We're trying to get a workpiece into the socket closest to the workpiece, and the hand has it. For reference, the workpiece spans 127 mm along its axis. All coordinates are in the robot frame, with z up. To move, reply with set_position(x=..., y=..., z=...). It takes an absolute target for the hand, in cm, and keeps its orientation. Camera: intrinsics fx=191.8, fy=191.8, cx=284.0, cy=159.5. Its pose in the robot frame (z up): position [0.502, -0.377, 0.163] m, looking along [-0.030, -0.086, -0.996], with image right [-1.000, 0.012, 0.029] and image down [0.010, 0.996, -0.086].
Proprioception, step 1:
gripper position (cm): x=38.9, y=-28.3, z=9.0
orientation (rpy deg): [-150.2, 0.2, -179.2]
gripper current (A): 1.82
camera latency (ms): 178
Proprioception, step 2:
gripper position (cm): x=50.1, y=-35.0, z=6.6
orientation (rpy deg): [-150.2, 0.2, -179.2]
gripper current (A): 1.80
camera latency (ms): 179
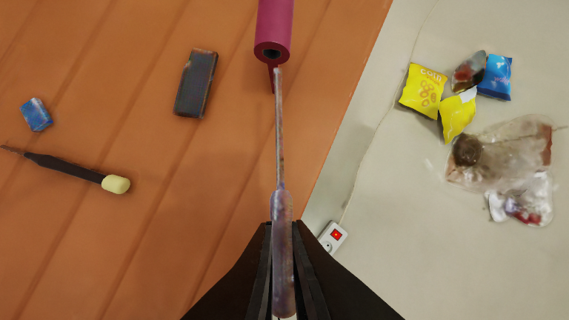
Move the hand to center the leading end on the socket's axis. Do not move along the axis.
set_position(x=50.5, y=-35.0, z=6.9)
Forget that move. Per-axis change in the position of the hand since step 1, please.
x=11.2, y=-6.7, z=-2.4
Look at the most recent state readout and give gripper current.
1.80 A
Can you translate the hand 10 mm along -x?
set_position(x=49.1, y=-35.0, z=6.6)
